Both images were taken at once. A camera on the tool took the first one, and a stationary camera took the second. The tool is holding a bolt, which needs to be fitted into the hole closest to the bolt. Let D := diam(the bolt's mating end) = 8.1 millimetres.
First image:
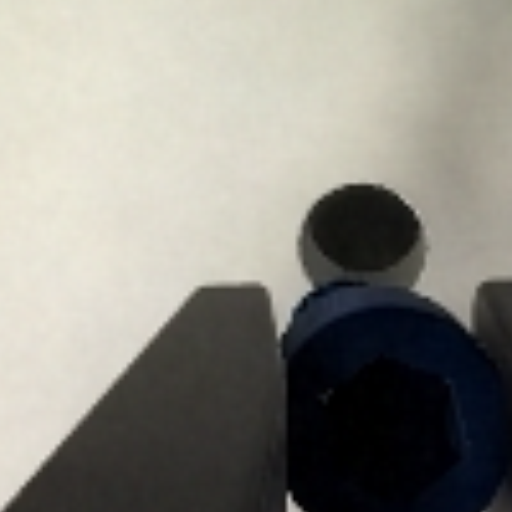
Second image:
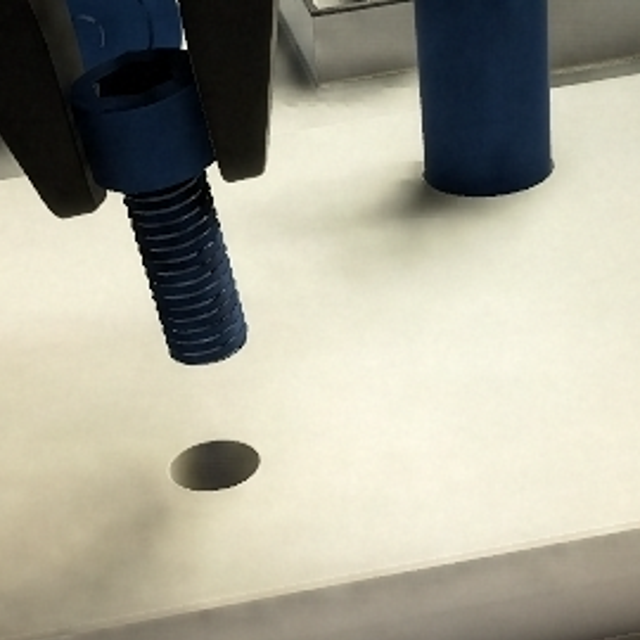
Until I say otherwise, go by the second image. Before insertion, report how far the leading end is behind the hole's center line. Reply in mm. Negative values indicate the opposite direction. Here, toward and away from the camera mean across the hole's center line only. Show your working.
Leading end at (209, 344), hole at (214, 464)
Gap along the axis ≈ 11.3 mm
Pushed straight in, it lands at (224, 440)
Its miss has a component of 21.6 px away from the viewer
Scale that way ≈ 5.29 px/mm
Offset = 21.6 / 5.29 = 4.1 mm
=> 4.1
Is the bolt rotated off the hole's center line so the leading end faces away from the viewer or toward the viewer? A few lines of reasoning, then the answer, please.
If it were straight, the bolt would be seen about 61° from end-on
It's seen about 58° from end-on
Its tail end leans 61 - 58 = 3° toward the viewer, so its leading end points away from the viewer
=> away
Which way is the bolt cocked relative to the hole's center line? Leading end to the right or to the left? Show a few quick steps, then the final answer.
Leading end at (209, 344)
20 mm back along its center line: (158, 164)
If it were straight, that would be at (180, 154)
The difference has a component of 22.7 px to the left
At about 10.94 px/mm, that's 22.7 / 10.94 = 2.1 mm
Its tail end leans asin(2.1 / 20) = 6° that way, so its leading end points to the right
=> right
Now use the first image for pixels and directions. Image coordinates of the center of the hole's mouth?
(362, 246)
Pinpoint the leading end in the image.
(346, 339)
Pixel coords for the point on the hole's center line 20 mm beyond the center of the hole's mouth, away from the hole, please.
(360, 303)
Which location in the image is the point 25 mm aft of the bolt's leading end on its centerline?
(384, 415)
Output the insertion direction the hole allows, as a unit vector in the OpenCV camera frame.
[0.14, 0.03, 0.99]
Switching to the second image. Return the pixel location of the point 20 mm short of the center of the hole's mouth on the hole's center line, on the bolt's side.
(185, 286)
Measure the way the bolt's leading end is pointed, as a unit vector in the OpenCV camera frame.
[0.20, 0.76, 0.61]
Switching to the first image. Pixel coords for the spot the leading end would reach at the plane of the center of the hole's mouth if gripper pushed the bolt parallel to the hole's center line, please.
(349, 304)
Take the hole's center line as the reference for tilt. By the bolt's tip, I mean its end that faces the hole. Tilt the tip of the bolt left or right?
Right
